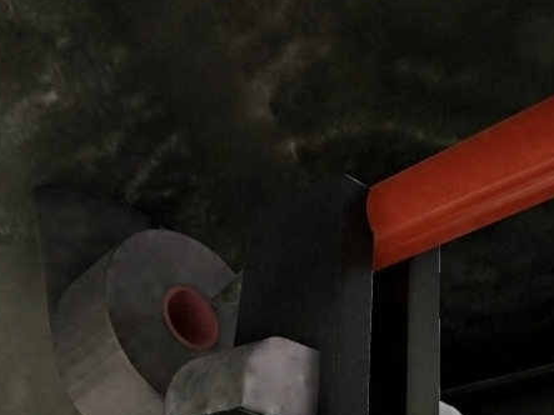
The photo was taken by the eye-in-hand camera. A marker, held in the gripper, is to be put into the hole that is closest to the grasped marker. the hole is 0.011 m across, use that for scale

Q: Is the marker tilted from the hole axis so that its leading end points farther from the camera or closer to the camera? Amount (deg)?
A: 9.6 deg farther
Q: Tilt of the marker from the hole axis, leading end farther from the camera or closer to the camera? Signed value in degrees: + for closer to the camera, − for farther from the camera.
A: -9.6
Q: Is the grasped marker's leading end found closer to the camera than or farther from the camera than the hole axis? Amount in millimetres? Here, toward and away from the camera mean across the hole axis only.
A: 1.9 mm closer
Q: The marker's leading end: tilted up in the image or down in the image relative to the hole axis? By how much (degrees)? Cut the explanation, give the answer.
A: 8.1 deg up
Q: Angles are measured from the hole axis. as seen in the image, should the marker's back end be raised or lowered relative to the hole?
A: it should be raised.
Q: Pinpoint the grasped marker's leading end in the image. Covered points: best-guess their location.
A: (212, 302)
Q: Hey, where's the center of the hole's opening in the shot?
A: (191, 317)
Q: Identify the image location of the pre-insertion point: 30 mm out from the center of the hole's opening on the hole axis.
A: (301, 235)
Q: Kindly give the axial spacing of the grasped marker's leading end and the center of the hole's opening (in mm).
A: 7.6
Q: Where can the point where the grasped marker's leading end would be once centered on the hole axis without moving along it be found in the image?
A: (217, 298)
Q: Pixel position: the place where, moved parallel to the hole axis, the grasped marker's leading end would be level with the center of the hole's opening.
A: (186, 322)
